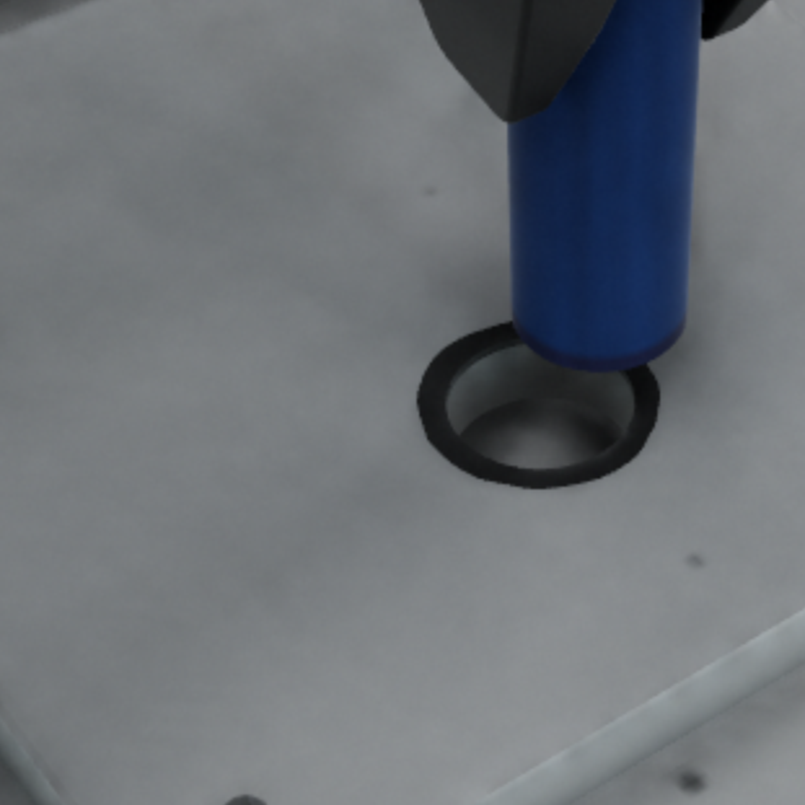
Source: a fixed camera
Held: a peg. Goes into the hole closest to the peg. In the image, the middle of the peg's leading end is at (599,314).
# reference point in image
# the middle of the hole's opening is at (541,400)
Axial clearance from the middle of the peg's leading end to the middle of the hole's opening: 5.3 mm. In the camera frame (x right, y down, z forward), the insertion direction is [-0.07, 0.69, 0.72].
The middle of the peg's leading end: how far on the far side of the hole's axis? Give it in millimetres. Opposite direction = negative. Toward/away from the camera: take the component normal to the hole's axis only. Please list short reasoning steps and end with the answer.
Bottom at (599,314), hole at (541,400)
Gap along the axis ≈ 5.3 mm
Pushed straight in, it lands at (599,356)
Its miss has a component of 44.1 px away from the camera
Scale that way ≈ 7.62 px/mm
Offset = 44.1 / 7.62 = 5.8 mm
Answer: 5.8

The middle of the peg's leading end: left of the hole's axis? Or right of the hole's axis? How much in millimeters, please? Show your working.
Bottom at (599,314), hole at (541,400)
Gap along the axis ≈ 5.3 mm
Pushed straight in, it lands at (599,356)
Its miss has a component of 59.2 px right
Scale that way ≈ 10.92 px/mm
Offset = 59.2 / 10.92 = 5.4 mm
Answer: Right, 5.4 mm

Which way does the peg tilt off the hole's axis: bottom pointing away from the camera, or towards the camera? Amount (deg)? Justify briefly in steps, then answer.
Bottom at (599,314)
30 mm back along its center line: (602,53)
If it were straight, that would be at (599,50)
The difference has a component of 2.4 px towards the camera
At about 7.4 px/mm, that's 2.4 / 7.4 = 0.3 mm
Its upper end leans asin(0.3 / 30) = 1° that way, so its bottom points away from the camera
Answer: Away, 1°
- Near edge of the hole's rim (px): (541,469)
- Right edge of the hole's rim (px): (635,399)
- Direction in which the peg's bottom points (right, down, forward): [-0.08, 0.68, 0.72]
